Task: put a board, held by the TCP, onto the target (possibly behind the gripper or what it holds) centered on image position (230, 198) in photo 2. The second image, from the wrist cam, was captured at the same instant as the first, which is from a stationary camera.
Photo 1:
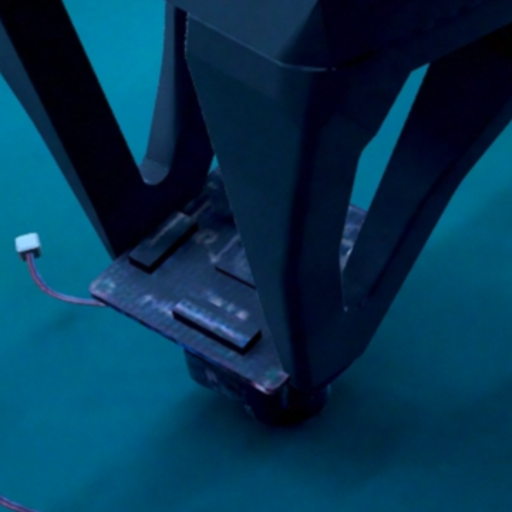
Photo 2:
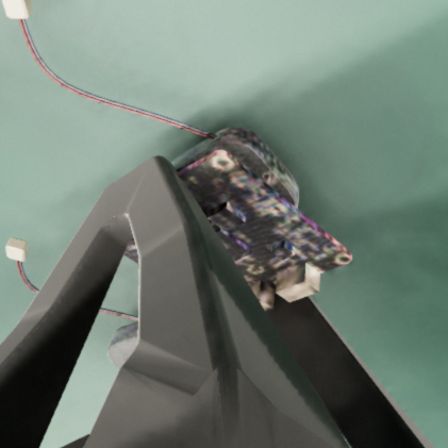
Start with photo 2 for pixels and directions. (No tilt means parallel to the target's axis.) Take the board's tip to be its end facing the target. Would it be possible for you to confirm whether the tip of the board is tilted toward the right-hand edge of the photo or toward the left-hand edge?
It is tilted toward the left-hand edge.

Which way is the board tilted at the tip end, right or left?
Left

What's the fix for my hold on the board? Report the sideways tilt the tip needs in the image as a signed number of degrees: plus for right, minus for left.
5°

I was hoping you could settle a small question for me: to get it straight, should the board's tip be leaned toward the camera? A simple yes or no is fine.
No

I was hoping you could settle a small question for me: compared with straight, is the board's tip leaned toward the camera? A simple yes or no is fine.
Yes
